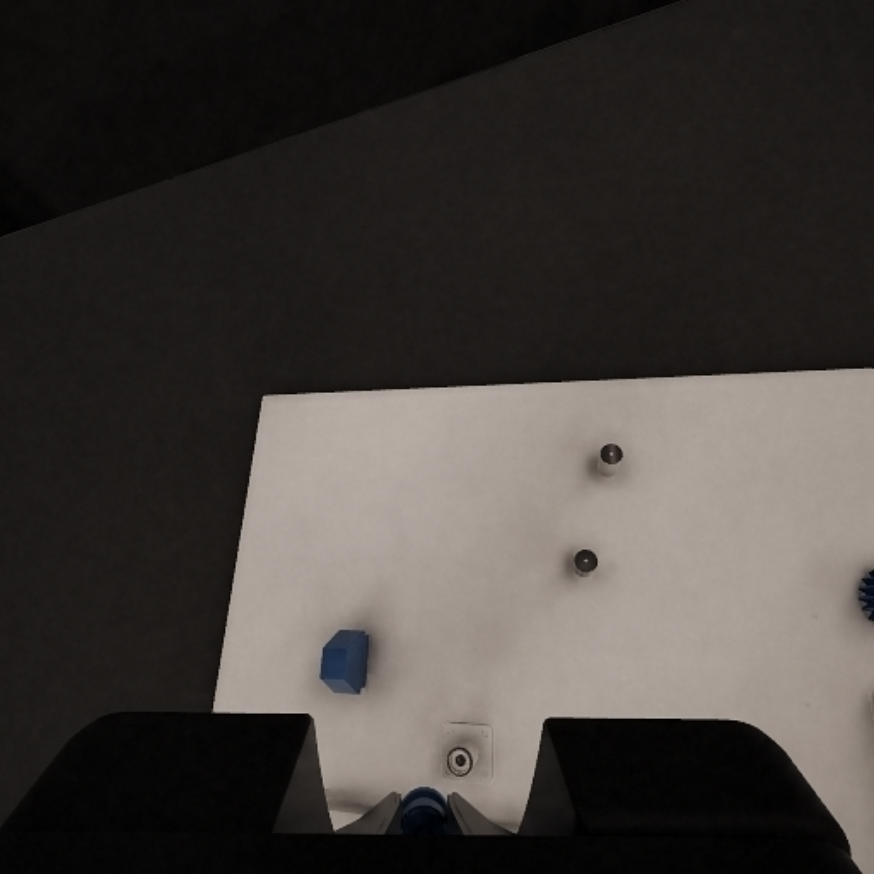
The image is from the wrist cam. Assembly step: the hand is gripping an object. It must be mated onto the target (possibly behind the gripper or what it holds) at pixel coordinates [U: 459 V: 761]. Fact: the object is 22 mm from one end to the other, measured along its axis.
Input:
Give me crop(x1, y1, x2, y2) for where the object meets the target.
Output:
crop(310, 694, 490, 874)
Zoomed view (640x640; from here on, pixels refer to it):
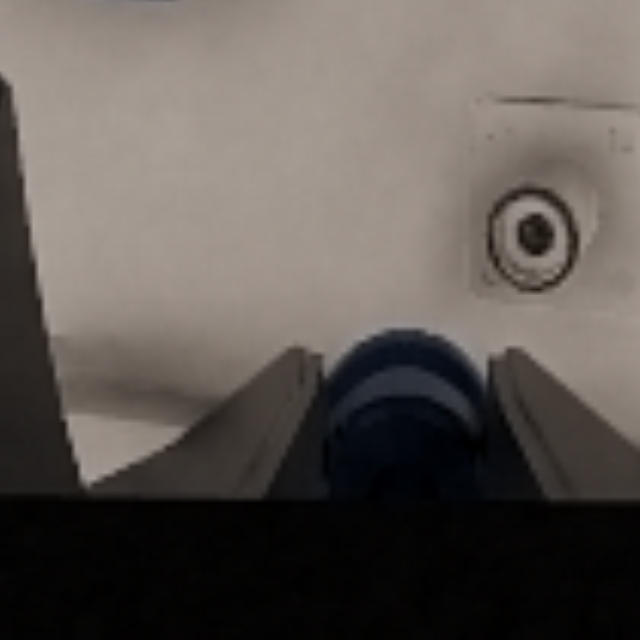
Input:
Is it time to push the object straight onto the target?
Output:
Not yet. Swing the object's rear end 12° left, pivoting on its leading end. Shift the object 0.47 cm right and 0.74 cm up in the image. Then guide it straight on.
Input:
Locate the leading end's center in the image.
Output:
[404, 438]
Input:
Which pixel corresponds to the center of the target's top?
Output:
[531, 239]
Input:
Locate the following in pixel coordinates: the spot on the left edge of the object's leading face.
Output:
[307, 438]
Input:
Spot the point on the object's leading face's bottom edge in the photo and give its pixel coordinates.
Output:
[403, 553]
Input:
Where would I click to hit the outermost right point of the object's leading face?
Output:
[501, 437]
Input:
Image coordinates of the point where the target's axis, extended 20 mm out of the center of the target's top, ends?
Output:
[490, 294]
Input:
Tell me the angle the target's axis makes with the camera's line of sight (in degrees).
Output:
15°
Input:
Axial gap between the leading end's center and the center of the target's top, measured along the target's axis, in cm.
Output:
Unclear when looking along the axis: probably 2.40 to 4.60 cm. A look from the side would help.
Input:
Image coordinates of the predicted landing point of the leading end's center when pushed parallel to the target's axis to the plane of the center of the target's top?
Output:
[481, 332]
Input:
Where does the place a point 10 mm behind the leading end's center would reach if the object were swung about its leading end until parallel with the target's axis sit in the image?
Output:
[372, 482]
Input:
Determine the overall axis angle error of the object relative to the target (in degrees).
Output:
12°
